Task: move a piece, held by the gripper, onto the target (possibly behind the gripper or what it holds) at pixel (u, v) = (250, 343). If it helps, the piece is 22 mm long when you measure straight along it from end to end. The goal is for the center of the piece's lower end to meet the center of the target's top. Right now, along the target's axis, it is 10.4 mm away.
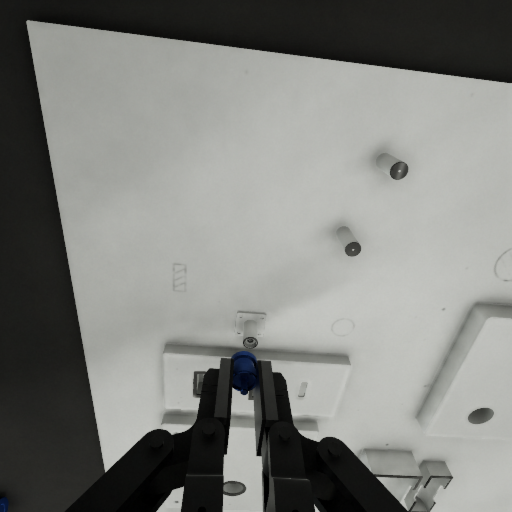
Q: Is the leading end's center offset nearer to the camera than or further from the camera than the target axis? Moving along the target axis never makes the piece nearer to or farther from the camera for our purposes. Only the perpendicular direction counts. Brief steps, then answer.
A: Leading end at (243, 361), target at (250, 343)
Gap along the axis ≈ 10.4 mm
Pushed straight on, it lands at (243, 347)
Its miss has a component of 4.3 px further from the camera
Scale that way ≈ 1.35 px/mm
Offset = 4.3 / 1.35 = 3.2 mm
=> Further
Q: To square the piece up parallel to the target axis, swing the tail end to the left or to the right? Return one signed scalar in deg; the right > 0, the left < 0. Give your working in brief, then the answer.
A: Leading end at (243, 361)
20 mm back along its center line: (243, 388)
If it were straight, that would be at (243, 392)
The difference has a component of 0.7 px to the right
At about 2.08 px/mm, that's 0.7 / 2.08 = 0.3 mm
Its tail end leans asin(0.3 / 20) = 1° that way, so its leading end points to the left
=> -1
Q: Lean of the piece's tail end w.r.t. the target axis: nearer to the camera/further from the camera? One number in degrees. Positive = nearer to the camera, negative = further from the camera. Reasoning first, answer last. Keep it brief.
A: If it were straight, the piece would be seen about 46° from end-on
It's seen about 39° from end-on
Its tail end leans 46 - 39 = 7° nearer to the camera, so its leading end points further from the camera
=> +7
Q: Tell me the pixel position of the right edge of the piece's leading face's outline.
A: (257, 361)
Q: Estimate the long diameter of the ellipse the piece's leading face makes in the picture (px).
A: 27
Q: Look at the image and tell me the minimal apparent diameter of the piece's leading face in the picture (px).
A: 22
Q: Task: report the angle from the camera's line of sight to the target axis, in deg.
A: 43
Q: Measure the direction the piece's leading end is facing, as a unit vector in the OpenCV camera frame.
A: [-0.04, -0.36, 0.93]
